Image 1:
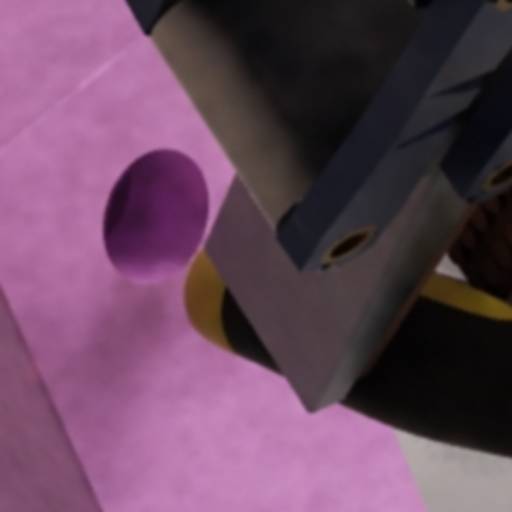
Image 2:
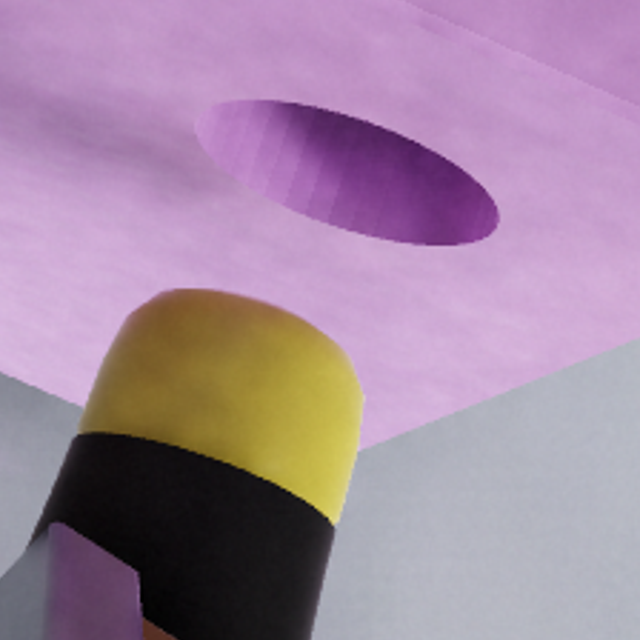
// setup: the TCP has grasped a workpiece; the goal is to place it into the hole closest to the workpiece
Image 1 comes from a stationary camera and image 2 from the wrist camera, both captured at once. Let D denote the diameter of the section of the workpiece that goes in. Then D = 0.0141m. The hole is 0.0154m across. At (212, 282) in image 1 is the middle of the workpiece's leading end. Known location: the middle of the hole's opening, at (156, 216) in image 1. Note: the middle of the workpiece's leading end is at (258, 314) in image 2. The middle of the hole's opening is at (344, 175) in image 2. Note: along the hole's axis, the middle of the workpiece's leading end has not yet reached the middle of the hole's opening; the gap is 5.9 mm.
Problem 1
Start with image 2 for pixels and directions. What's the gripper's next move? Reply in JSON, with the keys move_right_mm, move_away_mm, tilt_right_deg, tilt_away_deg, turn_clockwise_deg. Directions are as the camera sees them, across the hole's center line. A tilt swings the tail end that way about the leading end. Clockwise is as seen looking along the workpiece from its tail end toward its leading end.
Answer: {"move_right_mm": 1.9, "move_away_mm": -7.3, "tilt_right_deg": -1, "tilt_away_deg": 0, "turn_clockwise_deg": 0}
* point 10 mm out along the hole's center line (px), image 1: (214, 236)
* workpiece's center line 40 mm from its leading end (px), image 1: (463, 367)
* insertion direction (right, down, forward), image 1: [-0.59, -0.19, 0.78]
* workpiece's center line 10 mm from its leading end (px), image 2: (197, 502)
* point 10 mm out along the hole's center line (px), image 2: (282, 364)
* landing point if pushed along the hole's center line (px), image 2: (293, 209)
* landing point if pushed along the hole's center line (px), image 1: (178, 269)
